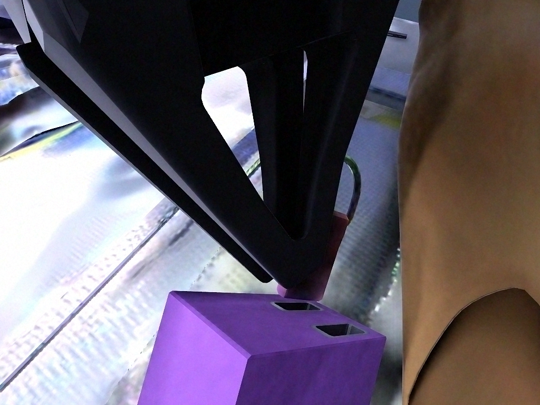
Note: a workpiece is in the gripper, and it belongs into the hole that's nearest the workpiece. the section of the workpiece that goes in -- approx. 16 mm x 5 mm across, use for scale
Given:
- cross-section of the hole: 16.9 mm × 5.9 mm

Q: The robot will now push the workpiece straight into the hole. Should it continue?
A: No. Swing the workpiece's rear end 2.9° to the left and 2.3° away from the viewer, pivoting on its leading end. Twist it 8.4° anticlockwise, as seen from its rear end. Then push it straight in.
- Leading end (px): (298, 297)
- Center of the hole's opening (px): (298, 306)
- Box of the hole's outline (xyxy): [272, 302, 321, 310]
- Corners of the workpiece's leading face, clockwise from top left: (274, 291), (312, 296), (322, 302), (283, 298)
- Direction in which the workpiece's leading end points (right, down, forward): [-0.31, 0.95, 0.01]
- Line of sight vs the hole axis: 76.1°
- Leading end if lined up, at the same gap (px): (300, 297)
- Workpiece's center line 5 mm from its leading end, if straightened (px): (303, 281)
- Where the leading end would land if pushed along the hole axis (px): (296, 305)
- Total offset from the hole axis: 0.5 mm
